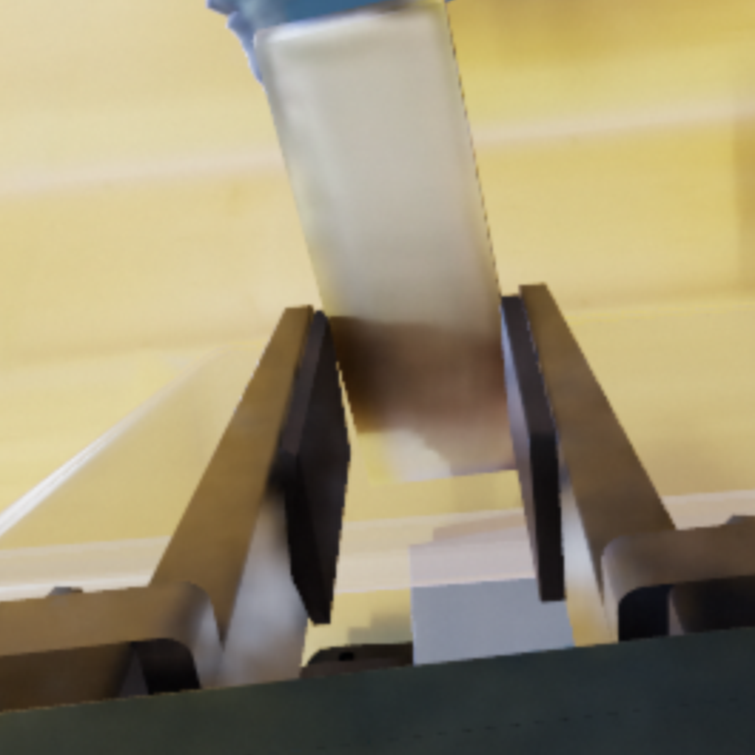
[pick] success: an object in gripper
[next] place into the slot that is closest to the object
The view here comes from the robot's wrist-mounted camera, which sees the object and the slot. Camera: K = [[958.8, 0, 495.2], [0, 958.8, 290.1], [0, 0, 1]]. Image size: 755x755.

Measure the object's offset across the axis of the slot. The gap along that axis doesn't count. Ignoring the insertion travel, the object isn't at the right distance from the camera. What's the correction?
Move it farther from the camera.
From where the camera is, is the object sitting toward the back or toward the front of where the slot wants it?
front
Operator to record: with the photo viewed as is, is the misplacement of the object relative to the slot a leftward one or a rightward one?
Rightward
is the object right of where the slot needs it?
yes
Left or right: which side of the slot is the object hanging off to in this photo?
right
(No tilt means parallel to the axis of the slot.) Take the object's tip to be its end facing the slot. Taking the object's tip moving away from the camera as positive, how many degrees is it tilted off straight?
-4°
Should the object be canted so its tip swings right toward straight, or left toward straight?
Right
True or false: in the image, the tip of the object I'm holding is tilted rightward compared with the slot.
False
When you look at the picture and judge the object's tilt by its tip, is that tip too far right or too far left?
The tip is too far left.
